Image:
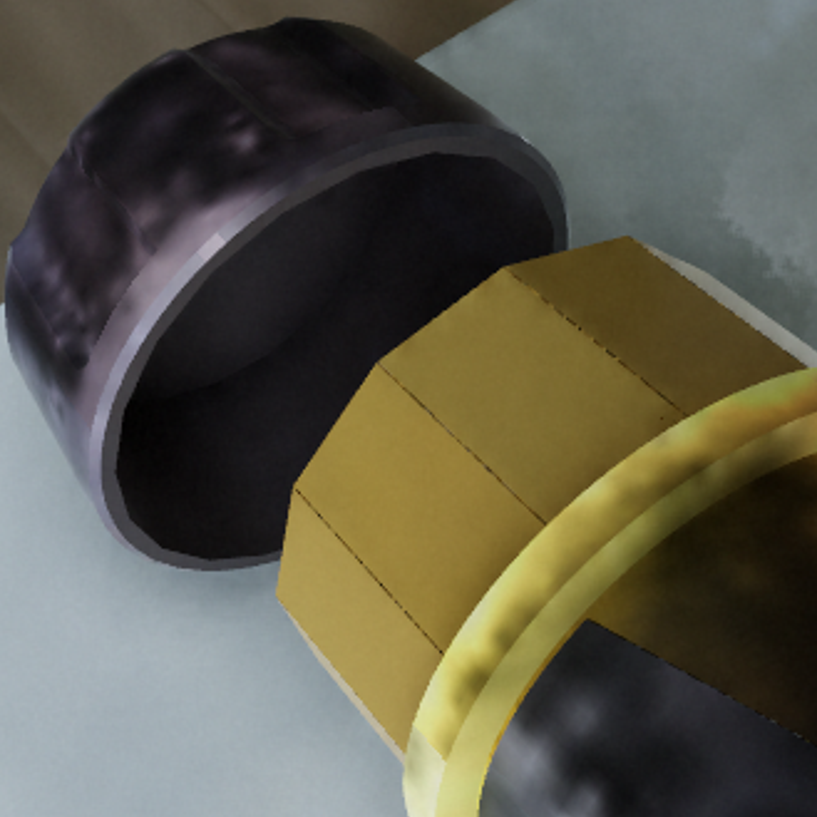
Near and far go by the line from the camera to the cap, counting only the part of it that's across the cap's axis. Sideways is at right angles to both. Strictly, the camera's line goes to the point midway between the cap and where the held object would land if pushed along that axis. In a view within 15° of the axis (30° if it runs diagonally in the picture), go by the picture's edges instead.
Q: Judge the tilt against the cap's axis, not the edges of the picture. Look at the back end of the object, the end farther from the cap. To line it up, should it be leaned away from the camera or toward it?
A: Away
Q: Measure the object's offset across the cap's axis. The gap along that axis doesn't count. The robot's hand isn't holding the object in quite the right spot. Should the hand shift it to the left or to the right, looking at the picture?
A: It should shift it to the left.
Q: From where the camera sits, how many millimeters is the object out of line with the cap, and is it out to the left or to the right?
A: 4.7 mm, to the right
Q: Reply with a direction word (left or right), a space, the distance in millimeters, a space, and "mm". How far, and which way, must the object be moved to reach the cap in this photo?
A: left 4.7 mm
